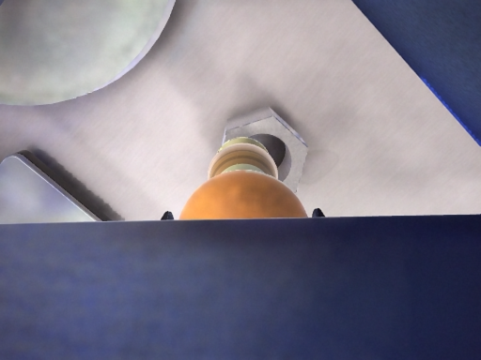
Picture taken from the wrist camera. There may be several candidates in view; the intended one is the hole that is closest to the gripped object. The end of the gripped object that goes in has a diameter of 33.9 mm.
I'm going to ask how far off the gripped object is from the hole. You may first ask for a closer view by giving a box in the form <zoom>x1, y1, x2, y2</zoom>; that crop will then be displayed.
<zoom>190, 100, 370, 280</zoom>
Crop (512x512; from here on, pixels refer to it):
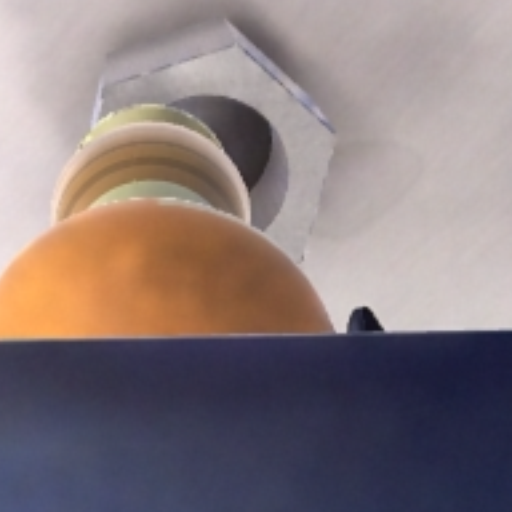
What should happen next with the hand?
Move the gripped object 11.0 mm right and 7.5 mm farther from the camera. Then guide it straight in.
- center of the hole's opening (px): [205, 176]
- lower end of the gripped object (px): [149, 182]
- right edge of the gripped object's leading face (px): [229, 169]
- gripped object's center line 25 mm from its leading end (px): [150, 226]
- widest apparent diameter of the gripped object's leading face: 160 px
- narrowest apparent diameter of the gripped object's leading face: 152 px
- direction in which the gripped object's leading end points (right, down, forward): [0.00, -0.33, 0.94]
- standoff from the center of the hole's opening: 22.8 mm
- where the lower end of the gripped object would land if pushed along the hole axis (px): [147, 151]
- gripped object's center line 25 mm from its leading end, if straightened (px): [153, 224]
